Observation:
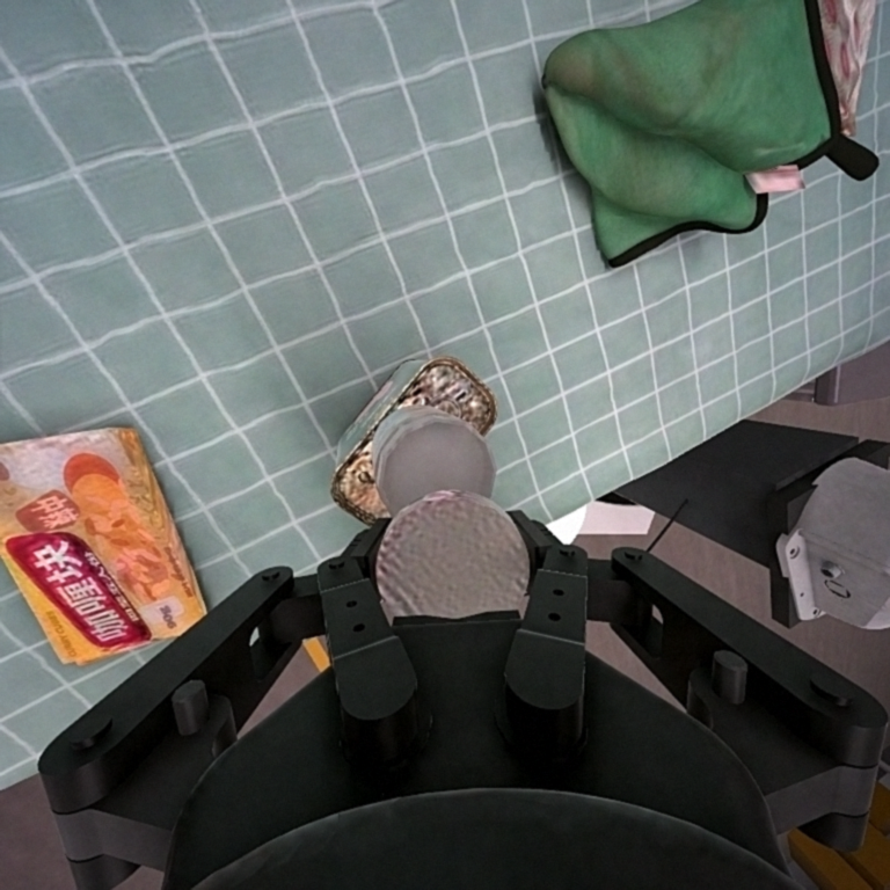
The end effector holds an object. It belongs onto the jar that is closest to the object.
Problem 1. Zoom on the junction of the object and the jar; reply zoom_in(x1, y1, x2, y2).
zoom_in(310, 400, 650, 740)
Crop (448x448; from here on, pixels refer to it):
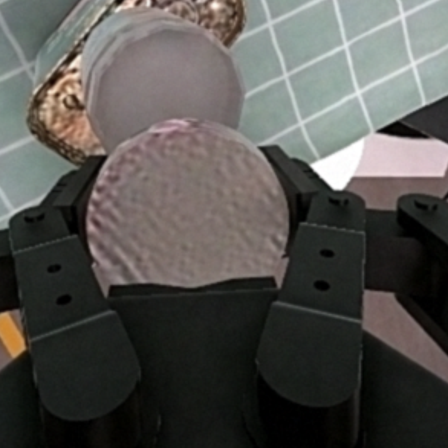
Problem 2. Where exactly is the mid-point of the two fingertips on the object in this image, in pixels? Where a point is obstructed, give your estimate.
(184, 179)
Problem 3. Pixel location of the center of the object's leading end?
(186, 207)
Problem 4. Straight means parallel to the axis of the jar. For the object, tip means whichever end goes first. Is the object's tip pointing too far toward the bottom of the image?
Yes
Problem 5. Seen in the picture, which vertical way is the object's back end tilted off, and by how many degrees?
Up, 3.9°
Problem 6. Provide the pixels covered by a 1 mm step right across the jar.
3.2
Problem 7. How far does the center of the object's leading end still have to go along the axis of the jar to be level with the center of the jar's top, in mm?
13.1 mm
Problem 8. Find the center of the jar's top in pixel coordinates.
(171, 103)
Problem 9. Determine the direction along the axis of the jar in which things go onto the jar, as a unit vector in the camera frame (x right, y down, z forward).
[-0.27, -0.24, 0.93]
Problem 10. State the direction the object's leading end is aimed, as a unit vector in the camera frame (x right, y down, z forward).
[-0.01, -0.18, 0.98]
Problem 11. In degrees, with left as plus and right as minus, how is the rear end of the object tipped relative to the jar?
+15.2°
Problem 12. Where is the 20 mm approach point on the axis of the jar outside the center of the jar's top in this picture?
(191, 128)
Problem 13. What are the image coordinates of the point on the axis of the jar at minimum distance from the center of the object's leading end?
(183, 119)
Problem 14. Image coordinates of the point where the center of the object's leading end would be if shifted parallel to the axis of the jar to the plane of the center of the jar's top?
(174, 185)
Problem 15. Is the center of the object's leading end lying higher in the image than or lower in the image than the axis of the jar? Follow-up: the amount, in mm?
27.7 mm lower
